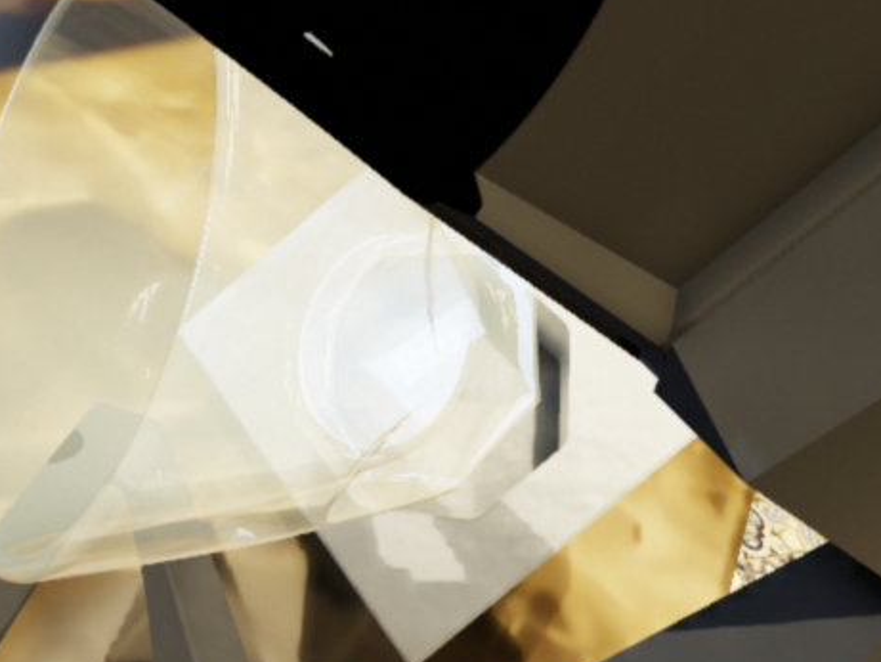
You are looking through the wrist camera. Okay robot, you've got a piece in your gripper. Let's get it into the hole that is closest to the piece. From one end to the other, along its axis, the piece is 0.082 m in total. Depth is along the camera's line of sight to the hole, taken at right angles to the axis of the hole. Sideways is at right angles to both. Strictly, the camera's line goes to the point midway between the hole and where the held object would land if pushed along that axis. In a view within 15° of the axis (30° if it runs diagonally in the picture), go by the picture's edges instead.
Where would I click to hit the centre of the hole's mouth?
(425, 375)
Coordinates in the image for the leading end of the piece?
(414, 351)
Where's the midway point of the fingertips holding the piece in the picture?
(224, 267)
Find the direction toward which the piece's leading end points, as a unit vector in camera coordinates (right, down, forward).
[0.70, 0.17, 0.70]
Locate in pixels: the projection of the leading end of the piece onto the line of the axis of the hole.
(412, 351)
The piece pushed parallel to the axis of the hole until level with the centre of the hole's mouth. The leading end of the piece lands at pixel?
(426, 375)
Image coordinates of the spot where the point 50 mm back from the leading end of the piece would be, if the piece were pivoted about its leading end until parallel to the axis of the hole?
(363, 248)
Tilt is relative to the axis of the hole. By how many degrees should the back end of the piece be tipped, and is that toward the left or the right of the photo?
26.1°, toward the right.
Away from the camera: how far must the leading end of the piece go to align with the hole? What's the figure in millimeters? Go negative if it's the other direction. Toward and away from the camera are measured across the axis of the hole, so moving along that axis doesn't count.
0.2
